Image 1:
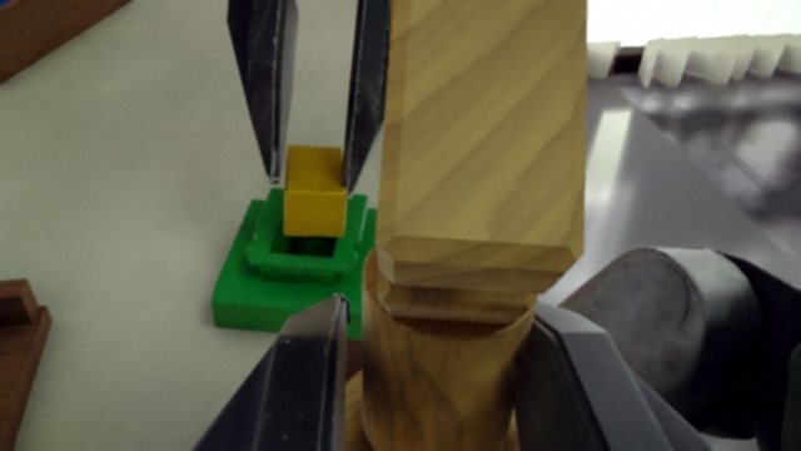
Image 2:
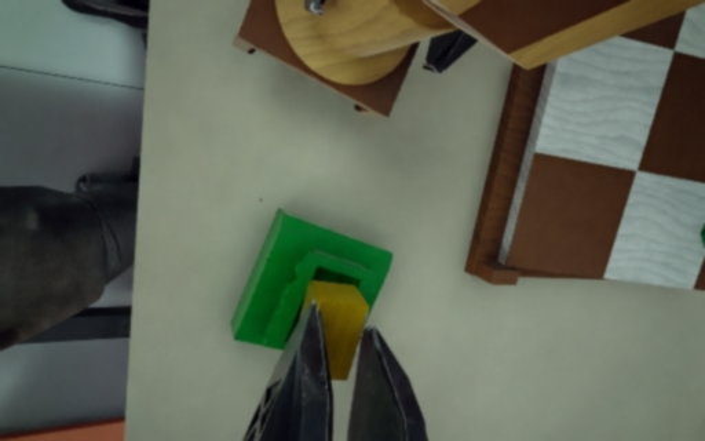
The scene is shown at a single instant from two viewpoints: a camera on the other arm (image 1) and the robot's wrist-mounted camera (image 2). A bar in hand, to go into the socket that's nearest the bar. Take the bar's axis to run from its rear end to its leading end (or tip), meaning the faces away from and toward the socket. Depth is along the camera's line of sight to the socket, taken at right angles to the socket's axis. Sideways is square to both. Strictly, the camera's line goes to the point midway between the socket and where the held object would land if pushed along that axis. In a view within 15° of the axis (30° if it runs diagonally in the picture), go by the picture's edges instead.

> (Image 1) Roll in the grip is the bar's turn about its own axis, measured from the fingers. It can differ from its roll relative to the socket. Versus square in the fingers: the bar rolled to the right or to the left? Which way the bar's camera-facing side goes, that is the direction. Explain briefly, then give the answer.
Across its leading end, its midline runs from (284, 210) to (341, 212)
Square in the fingers, that would run from (285, 208) to (341, 214)
So it's rolled about 8° to the right
Answer: right
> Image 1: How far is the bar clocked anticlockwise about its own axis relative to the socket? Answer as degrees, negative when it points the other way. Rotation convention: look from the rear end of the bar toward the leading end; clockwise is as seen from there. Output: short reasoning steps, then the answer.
Across its leading end, its midline runs from (284, 210) to (341, 212)
Matched to the socket, that would run from (285, 207) to (341, 215)
So it's rolled about 10° anticlockwise
Answer: 10
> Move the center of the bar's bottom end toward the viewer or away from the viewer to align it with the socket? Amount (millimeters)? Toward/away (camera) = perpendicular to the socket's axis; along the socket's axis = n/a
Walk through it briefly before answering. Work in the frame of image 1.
Image 1: leading end at (313, 211), socket at (309, 224)
Image 2: leading end at (323, 318), socket at (324, 310)
Let g be the gap along the axis, d the offset away from image 1's camera, and s the offset to the right in image 1
s ≈ 1.3 mm
In image 1 it looks 3.7 mm out along the axis: 0.79 g + 0.61 d = 3.7
In image 2 it looks -1.8 mm across the axis (right is positive): -0.69 d - 0.73 s = -1.8
Solving: g = 3.7 mm, d = 1.2 mm
Answer: toward, 1.2 mm
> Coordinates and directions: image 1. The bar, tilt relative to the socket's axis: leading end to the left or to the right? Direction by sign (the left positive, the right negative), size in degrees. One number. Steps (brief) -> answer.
Leading end at (313, 211)
10 mm back along its center line: (315, 180)
If it were straight, that would be at (312, 181)
The difference has a component of 3.0 px to the right
At about 3.68 px/mm, that's 3.0 / 3.68 = 0.8 mm
Its rear end leans asin(0.8 / 10) = 5° that way, so its leading end points to the left
Answer: 5
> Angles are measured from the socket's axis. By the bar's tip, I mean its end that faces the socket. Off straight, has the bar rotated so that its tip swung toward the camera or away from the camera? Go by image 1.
Toward the camera
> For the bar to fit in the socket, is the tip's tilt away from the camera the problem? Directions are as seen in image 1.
No
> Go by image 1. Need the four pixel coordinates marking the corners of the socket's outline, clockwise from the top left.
(288, 194), (347, 199), (333, 258), (267, 253)
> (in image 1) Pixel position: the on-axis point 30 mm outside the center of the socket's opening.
(304, 131)
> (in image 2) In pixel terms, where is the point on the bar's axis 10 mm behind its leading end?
(330, 335)
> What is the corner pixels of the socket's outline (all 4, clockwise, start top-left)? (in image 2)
(317, 265), (362, 279), (330, 351), (284, 341)
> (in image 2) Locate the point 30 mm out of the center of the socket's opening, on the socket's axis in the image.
(359, 360)
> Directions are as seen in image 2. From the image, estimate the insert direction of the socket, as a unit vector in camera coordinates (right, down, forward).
[-0.38, -0.24, 0.89]
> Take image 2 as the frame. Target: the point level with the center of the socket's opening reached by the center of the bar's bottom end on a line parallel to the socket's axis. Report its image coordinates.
(319, 313)
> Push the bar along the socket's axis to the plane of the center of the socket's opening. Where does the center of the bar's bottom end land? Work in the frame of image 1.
(314, 221)
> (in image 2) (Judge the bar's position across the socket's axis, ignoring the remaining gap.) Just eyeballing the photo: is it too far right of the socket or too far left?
It's too far left.
